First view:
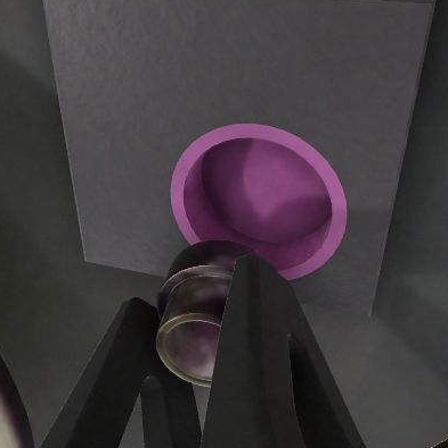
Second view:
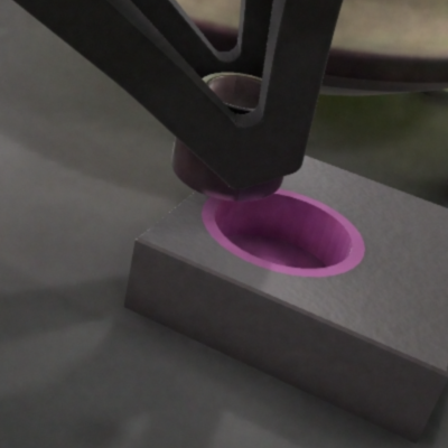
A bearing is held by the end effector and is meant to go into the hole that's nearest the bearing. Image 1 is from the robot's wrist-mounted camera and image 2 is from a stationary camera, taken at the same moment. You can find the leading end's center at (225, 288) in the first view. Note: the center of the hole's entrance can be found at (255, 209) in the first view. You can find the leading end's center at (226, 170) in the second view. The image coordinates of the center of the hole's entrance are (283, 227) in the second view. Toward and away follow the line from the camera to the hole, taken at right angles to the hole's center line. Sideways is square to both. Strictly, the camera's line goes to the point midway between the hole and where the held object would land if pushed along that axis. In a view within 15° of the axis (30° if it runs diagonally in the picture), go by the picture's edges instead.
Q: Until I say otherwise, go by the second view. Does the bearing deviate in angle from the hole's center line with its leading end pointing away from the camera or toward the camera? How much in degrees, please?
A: away, 5°

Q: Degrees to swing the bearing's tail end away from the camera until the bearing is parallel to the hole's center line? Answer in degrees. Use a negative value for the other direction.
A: 5

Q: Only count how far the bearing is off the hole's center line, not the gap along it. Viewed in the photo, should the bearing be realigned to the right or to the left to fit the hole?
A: Right

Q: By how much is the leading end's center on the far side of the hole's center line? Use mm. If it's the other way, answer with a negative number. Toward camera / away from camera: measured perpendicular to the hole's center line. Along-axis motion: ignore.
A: 8.4

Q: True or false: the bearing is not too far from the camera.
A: False
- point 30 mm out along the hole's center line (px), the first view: (207, 304)
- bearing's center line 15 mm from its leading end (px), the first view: (209, 337)
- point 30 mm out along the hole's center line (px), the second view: (322, 94)
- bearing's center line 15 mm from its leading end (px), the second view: (239, 109)
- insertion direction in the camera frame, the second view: [-0.19, 0.84, 0.51]
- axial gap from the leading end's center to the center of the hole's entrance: 5.4 mm
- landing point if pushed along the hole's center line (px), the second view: (221, 192)
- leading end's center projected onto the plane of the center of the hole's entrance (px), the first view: (233, 273)
